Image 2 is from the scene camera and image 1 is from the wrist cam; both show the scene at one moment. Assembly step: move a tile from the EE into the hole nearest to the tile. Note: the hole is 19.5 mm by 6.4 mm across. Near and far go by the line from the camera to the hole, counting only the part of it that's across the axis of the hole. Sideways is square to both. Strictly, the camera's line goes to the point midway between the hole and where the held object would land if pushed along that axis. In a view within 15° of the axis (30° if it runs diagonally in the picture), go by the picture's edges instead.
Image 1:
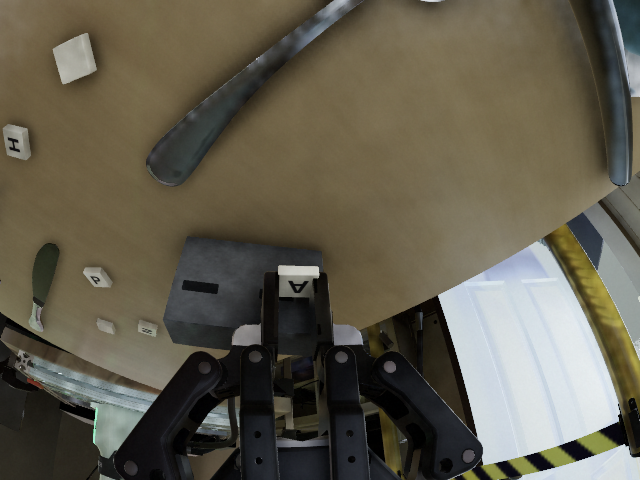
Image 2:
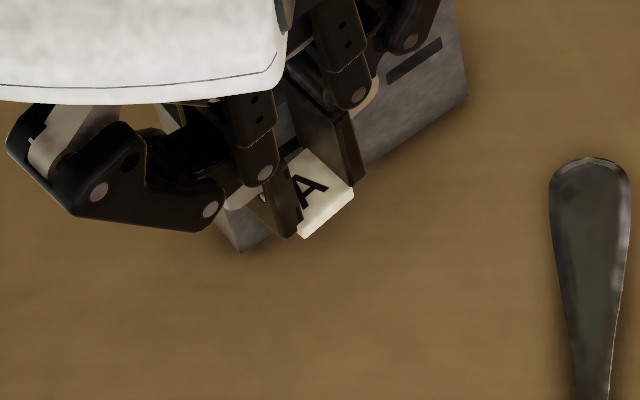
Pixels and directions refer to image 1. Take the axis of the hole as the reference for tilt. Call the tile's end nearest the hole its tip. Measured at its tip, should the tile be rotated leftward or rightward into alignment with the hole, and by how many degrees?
Leftward, 6°
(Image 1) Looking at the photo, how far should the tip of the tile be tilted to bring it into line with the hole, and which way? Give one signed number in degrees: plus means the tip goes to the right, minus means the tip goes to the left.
-6°
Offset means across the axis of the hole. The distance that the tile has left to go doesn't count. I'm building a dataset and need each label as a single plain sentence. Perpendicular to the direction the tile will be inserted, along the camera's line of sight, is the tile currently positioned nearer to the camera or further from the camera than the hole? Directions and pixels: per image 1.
It is positioned nearer to the camera.
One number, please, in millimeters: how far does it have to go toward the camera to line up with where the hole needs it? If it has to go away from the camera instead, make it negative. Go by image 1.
-0.7 mm
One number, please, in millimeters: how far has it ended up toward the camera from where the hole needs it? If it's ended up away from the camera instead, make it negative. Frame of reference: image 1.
+0.7 mm
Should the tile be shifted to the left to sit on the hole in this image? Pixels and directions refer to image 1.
Yes
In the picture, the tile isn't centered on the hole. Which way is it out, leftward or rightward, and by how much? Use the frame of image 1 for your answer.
Rightward, 9.2 mm
